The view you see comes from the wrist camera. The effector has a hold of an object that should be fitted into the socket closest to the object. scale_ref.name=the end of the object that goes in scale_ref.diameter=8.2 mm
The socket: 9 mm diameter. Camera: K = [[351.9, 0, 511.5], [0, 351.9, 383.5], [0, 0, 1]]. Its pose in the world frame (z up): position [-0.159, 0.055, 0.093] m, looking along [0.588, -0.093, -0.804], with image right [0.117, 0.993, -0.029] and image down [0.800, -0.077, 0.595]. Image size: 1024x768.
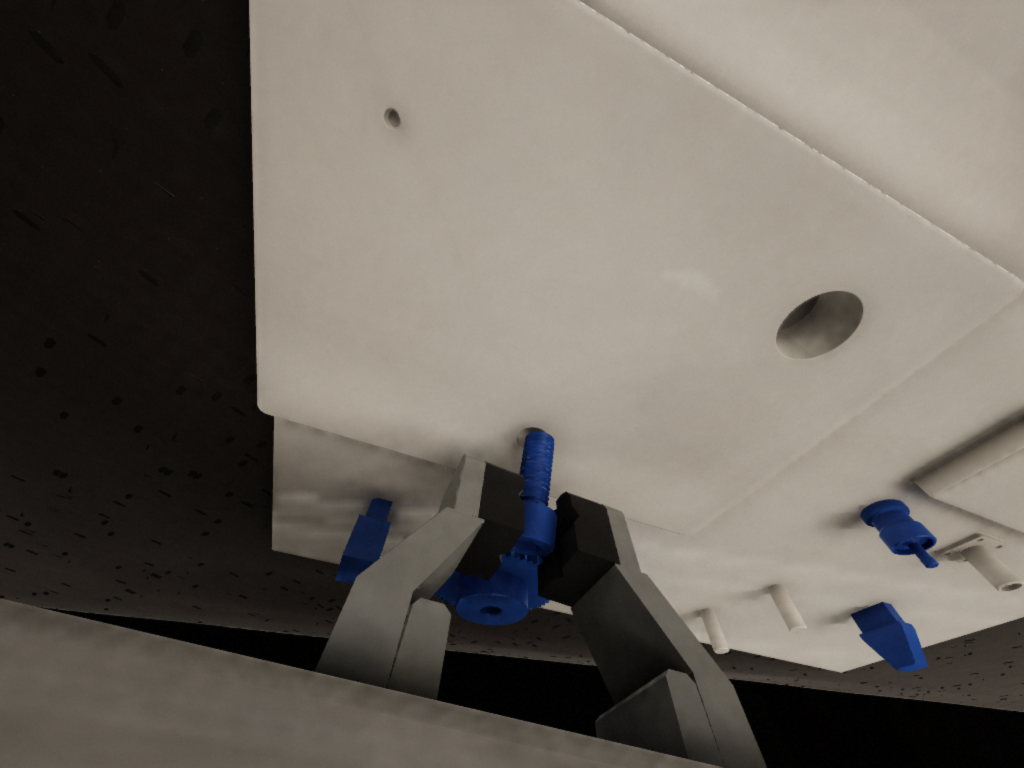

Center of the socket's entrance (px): (532, 439)
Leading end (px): (539, 440)
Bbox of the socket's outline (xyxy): [516, 428, 547, 449]
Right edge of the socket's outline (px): (547, 438)
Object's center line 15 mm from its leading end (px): (533, 490)
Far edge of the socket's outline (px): (532, 449)
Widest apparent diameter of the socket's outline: 31 px
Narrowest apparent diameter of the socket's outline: 22 px
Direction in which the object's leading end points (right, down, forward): [0.17, -0.74, 0.65]
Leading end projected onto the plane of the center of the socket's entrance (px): (539, 430)
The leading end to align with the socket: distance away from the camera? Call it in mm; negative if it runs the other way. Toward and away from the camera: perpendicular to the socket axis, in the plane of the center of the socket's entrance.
3.3
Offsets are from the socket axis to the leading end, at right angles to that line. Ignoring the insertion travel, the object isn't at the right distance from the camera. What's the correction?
Move it farther from the camera.
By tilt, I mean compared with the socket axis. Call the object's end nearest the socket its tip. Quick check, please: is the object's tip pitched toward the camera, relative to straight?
Yes
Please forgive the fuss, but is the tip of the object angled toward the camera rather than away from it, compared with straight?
Yes
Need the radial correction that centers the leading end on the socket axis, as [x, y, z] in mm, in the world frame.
[3.2, -2.3, 0.0]
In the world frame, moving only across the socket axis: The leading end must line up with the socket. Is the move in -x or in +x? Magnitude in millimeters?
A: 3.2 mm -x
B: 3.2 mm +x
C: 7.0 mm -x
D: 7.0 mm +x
B
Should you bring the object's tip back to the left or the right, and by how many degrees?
The left, 8.7°
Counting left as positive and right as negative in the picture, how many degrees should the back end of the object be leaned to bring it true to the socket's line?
-8.7°
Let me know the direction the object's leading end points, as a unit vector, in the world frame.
[-0.19, 0.16, -0.97]
